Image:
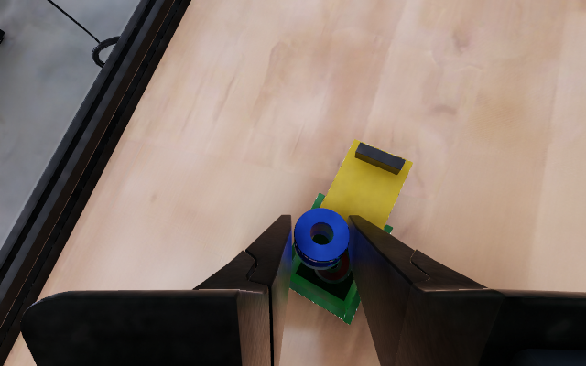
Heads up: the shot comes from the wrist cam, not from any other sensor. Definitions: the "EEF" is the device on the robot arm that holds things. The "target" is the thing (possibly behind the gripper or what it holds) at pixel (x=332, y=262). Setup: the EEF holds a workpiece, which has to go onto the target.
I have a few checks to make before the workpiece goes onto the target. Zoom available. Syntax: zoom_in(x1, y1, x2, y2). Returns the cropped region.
zoom_in(260, 180, 400, 320)
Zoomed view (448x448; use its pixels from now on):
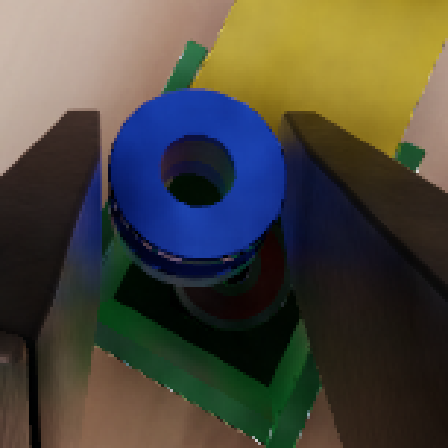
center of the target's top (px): (230, 264)
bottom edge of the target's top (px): (233, 331)

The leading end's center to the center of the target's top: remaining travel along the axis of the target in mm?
Can't tell exactly from nearly end-on: roughly 22 to 36 mm. A side view would settle it.
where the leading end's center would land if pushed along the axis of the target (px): (199, 214)
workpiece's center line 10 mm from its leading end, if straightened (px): (183, 201)

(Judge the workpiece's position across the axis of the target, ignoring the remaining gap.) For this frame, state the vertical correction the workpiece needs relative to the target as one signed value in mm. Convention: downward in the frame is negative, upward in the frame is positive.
-7 mm

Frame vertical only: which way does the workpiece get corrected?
Toward the bottom

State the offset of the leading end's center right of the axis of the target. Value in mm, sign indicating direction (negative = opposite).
-4

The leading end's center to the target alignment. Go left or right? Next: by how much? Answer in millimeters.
4 mm right

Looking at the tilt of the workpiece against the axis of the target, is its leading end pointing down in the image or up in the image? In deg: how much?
13 degrees down

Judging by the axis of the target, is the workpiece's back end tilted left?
no
